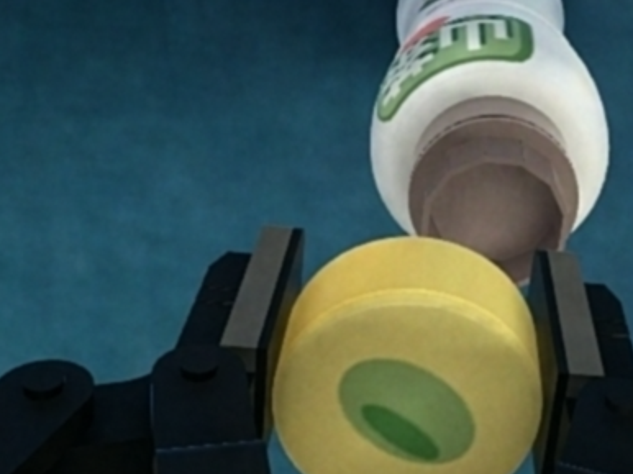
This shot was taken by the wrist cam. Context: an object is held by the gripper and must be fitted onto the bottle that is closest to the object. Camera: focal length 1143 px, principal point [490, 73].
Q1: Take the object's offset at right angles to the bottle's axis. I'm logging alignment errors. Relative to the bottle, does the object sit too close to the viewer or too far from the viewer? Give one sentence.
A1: It sits too close to the viewer.
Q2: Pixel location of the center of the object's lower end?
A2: [411, 342]
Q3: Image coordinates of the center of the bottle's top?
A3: [495, 225]
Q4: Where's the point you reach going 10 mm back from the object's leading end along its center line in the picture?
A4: [409, 379]
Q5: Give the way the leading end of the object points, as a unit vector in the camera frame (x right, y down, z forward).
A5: [-0.03, -0.36, 0.93]
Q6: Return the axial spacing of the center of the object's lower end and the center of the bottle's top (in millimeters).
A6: 77.8
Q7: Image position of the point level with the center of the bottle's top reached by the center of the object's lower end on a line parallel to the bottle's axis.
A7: [425, 168]
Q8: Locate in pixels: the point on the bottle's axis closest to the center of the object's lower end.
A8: [509, 418]
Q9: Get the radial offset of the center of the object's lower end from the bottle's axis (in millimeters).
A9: 21.5
